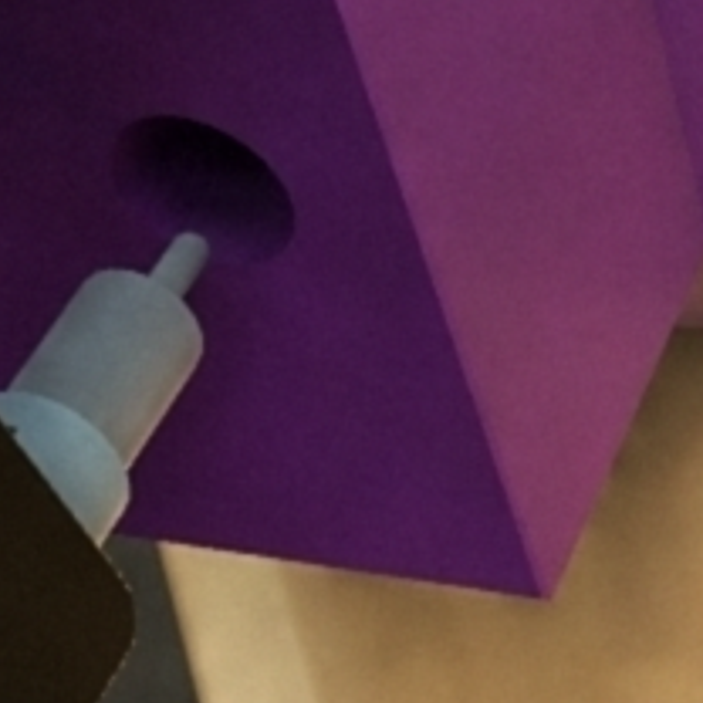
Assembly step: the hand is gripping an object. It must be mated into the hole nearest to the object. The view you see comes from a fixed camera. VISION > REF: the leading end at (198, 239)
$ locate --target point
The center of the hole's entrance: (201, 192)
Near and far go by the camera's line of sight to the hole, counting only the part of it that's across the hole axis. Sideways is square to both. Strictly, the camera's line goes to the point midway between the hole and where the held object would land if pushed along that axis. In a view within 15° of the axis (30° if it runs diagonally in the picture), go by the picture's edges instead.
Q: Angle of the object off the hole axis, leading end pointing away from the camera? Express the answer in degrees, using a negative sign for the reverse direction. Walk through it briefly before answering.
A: Leading end at (198, 239)
20 mm back along its center line: (65, 432)
If it were straight, that would be at (74, 454)
The difference has a component of 12.8 px towards the camera
At about 7.95 px/mm, that's 12.8 / 7.95 = 1.6 mm
Its back end leans asin(1.6 / 20) = 5° that way, so its leading end points away from the camera
Answer: 5
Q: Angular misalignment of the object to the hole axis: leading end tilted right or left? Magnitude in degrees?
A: 3 deg right
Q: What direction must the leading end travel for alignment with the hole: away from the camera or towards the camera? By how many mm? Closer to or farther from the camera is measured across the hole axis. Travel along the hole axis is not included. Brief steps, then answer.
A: Leading end at (198, 239), hole at (201, 192)
Gap along the axis ≈ 1.8 mm
Pushed straight in, it lands at (209, 220)
Its miss has a component of 21.0 px away from the camera
Scale that way ≈ 8.74 px/mm
Offset = 21.0 / 8.74 = 2.4 mm
Answer: 2.4 mm towards
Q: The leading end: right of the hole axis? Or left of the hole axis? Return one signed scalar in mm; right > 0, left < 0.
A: 1.4
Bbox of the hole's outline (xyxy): [109, 116, 294, 264]
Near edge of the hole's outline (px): (233, 136)
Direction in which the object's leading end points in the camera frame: [0.42, -0.70, 0.58]
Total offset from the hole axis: 2.8 mm
